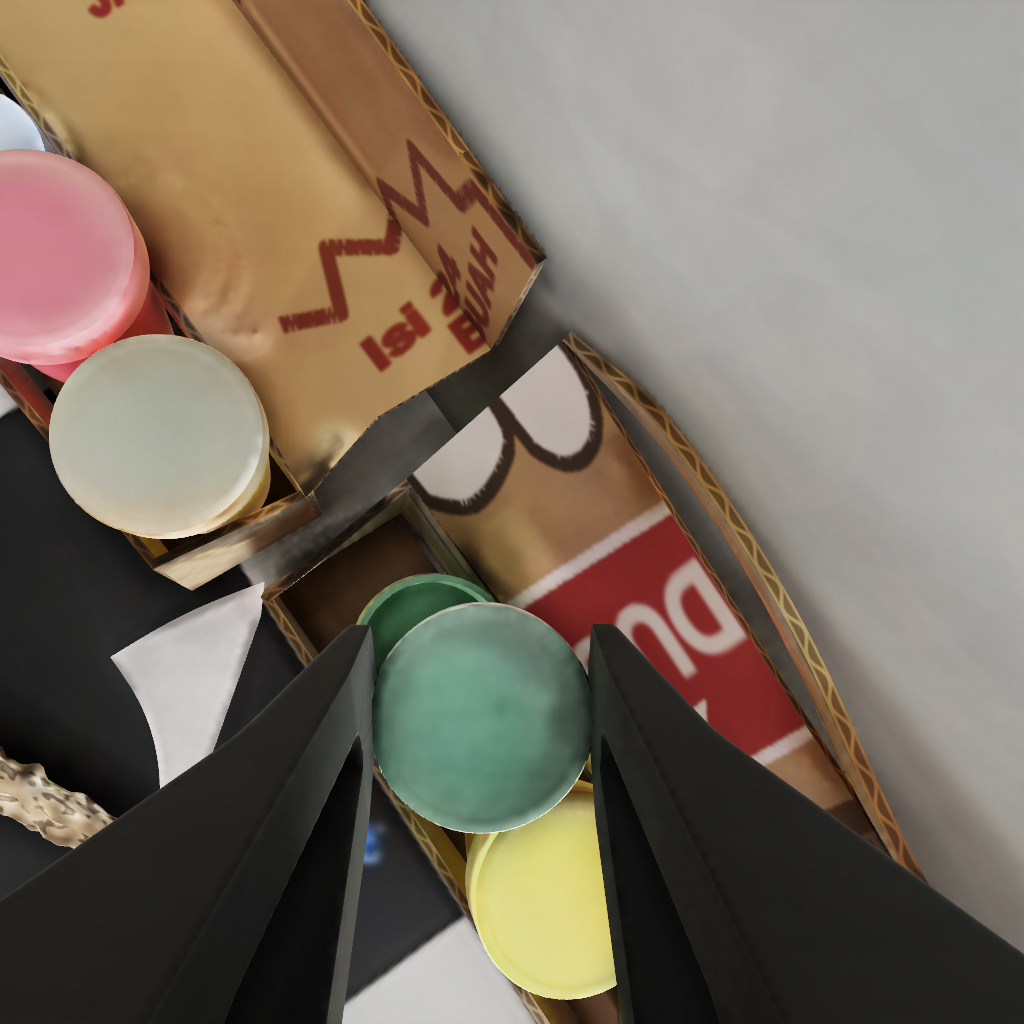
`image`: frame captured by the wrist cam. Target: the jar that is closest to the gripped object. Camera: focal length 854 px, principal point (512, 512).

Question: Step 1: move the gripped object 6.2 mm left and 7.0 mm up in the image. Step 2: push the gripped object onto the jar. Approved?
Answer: No. Swing the gripped object's back end 8° right and 2° up in the image, pivoting on its leading end. Then make that move, and guide it straight on.
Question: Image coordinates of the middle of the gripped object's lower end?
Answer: (482, 708)
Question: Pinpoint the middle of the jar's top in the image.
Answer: (435, 656)
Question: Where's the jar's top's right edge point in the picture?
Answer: (516, 655)
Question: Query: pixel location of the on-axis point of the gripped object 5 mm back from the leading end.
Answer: (482, 713)
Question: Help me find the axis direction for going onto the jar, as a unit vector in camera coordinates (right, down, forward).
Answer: [-0.17, 0.11, 0.98]
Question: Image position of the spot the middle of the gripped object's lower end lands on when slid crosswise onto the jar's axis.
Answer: (440, 659)
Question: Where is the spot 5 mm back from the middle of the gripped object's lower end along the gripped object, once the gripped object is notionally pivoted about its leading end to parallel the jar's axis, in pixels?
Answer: (487, 712)
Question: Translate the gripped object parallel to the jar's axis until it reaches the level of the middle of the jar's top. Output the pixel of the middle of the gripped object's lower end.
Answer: (475, 702)
